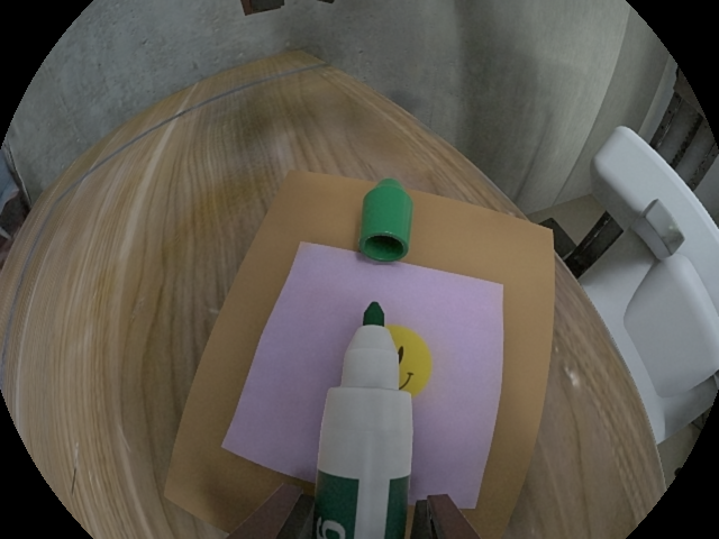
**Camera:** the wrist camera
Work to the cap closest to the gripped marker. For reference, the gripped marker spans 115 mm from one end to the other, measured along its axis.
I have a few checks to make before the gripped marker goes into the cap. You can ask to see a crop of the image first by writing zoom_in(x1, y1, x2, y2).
zoom_in(170, 50, 540, 420)
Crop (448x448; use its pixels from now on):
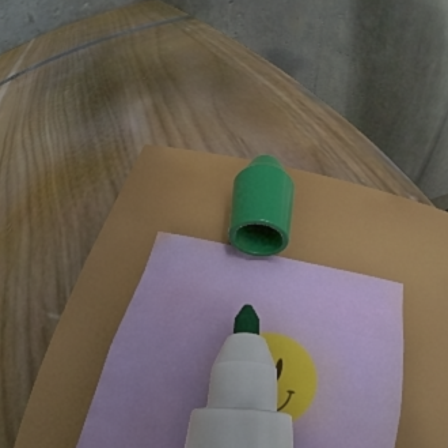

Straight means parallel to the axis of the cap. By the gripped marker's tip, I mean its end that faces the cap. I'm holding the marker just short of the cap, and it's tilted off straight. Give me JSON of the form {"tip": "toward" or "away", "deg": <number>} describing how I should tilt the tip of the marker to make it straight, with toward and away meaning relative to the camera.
{"tip": "toward", "deg": 2.7}

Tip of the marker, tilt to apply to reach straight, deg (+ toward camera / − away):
2.7°

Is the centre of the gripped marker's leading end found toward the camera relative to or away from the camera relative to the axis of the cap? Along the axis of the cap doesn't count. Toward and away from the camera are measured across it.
Toward

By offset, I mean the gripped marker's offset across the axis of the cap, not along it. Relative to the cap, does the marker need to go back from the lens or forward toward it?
Back from the lens, 9 mm.

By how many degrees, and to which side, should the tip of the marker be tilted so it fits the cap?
3.9° to the right
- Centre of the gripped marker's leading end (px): (247, 305)
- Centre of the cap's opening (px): (258, 240)
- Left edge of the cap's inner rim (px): (234, 237)
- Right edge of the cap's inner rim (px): (282, 243)
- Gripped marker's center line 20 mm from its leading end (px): (241, 409)
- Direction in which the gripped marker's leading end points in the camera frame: [0.07, -0.83, 0.56]
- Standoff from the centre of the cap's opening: 22 mm
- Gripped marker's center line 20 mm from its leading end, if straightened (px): (233, 408)
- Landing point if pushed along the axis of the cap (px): (258, 217)
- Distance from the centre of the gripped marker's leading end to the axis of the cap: 9 mm
